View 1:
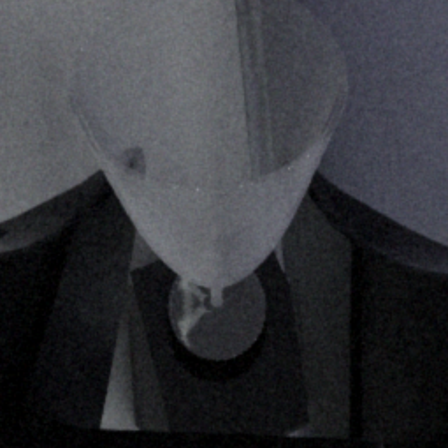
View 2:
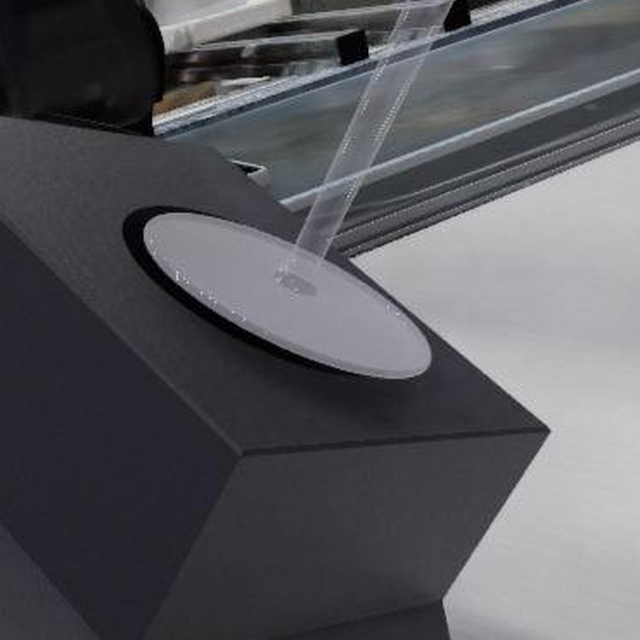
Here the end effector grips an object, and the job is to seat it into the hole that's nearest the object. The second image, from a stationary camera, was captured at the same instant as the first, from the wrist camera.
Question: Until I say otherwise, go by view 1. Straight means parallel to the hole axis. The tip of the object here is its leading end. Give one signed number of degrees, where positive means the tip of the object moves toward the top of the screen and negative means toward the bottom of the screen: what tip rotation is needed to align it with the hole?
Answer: -3
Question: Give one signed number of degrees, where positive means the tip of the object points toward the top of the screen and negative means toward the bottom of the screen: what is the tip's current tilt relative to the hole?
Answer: 3
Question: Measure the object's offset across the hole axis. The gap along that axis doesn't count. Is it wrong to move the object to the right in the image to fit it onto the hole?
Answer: Yes
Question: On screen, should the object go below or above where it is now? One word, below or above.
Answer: below
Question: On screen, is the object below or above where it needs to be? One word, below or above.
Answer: above
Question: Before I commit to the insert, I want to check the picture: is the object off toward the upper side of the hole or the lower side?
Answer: It's off toward the upper side in the picture.
